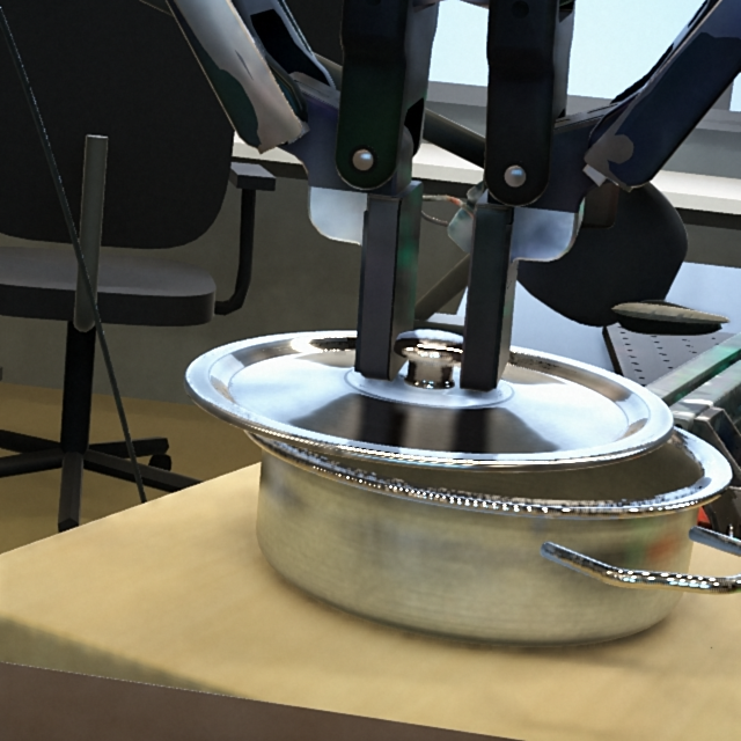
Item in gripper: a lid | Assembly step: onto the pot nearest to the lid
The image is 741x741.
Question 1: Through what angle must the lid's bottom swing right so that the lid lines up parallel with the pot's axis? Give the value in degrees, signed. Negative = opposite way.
-1.2

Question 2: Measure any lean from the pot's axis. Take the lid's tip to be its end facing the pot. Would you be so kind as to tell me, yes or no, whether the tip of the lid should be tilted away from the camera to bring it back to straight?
No

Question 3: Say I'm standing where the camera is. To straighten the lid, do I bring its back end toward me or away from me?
Away

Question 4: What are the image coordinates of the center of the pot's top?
[484, 430]

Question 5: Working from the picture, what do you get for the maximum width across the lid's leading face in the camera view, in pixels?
491 px

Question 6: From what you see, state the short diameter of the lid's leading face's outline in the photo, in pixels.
129 px

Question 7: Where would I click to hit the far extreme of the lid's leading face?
[438, 347]

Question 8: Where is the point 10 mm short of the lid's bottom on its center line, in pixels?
[432, 352]

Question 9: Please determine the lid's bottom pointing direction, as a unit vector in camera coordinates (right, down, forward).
[-0.08, 0.97, 0.24]

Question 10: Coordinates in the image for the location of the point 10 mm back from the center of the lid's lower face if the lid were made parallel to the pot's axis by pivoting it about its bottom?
[433, 352]

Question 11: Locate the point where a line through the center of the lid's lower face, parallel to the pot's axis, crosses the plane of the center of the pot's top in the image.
[425, 422]
